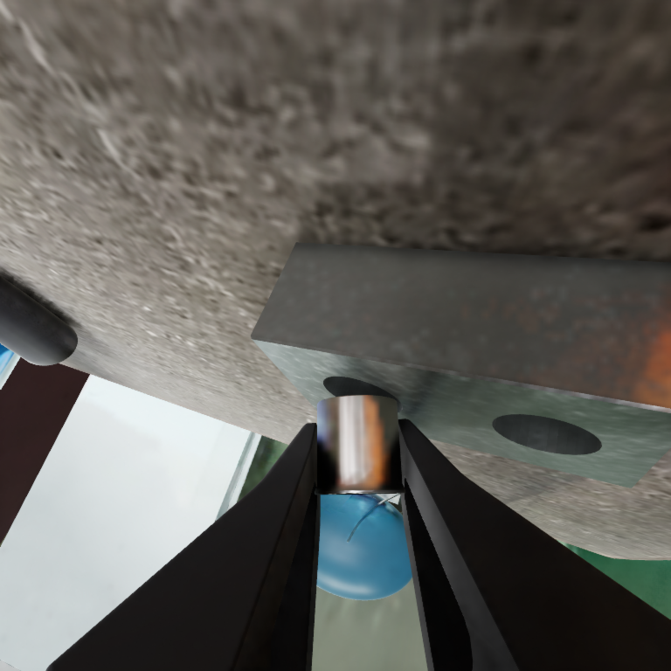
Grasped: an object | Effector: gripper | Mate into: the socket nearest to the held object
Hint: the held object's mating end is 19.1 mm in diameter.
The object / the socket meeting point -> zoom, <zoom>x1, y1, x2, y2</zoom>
<zoom>250, 270, 480, 500</zoom>
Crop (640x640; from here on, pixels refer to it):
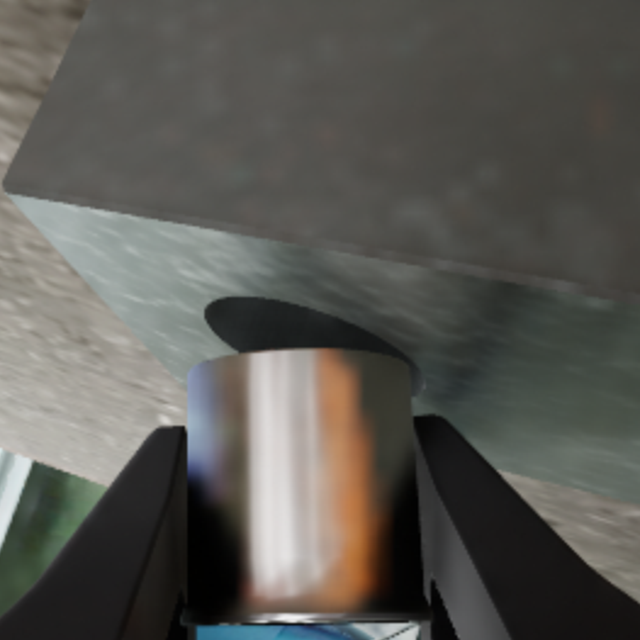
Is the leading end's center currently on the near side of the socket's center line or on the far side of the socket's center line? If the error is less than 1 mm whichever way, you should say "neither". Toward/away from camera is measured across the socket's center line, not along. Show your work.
Leading end at (298, 372), socket at (312, 351)
Gap along the axis ≈ 3.8 mm
Pushed straight in, it lands at (311, 332)
Its miss has a component of 17.1 px to the near side
Scale that way ≈ 3.6 px/mm
Offset = 17.1 / 3.6 = 4.8 mm
Final answer: near side
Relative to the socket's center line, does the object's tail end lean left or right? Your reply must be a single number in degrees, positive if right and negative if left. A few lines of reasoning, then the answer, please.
Leading end at (298, 372)
20 mm back along its center line: (306, 618)
If it were straight, that would be at (218, 601)
The difference has a component of 89.2 px right
At about 12.62 px/mm, that's 89.2 / 12.62 = 7.1 mm
Its tail end leans asin(7.1 / 20) = 21° that way, so its leading end points left
Final answer: 21
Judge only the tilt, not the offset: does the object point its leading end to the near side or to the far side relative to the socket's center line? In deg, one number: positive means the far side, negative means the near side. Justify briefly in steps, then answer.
If it were straight, the object would be seen about 73° from end-on
It's seen about 78° from end-on
Its tail end leans 78 - 73 = 5° to the far side, so its leading end points to the near side
Final answer: -5
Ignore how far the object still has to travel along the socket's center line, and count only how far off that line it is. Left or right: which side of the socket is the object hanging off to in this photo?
left
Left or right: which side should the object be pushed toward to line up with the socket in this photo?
right
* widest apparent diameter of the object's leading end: 222 px
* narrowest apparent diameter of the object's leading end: 45 px
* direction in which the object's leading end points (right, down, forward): [-0.02, -0.94, 0.35]
